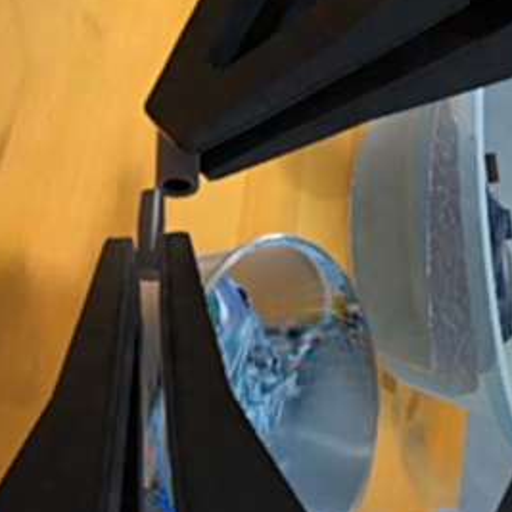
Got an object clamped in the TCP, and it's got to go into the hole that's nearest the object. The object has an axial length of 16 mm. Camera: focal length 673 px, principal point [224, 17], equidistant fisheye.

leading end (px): [152, 194]
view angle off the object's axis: 63 degrees
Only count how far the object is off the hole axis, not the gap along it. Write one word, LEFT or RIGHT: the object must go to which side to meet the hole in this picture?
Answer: RIGHT
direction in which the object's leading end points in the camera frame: [-0.01, -0.74, 0.67]
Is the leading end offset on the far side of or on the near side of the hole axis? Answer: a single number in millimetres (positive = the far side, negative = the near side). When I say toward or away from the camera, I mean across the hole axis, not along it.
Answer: -2.3
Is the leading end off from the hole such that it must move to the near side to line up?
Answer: no
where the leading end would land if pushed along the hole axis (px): [153, 179]
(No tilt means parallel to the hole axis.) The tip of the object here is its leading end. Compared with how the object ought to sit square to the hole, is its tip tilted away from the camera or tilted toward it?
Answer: Toward it
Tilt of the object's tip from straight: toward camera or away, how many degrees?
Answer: Toward, 4°
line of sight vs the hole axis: 58 degrees
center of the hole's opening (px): [177, 187]
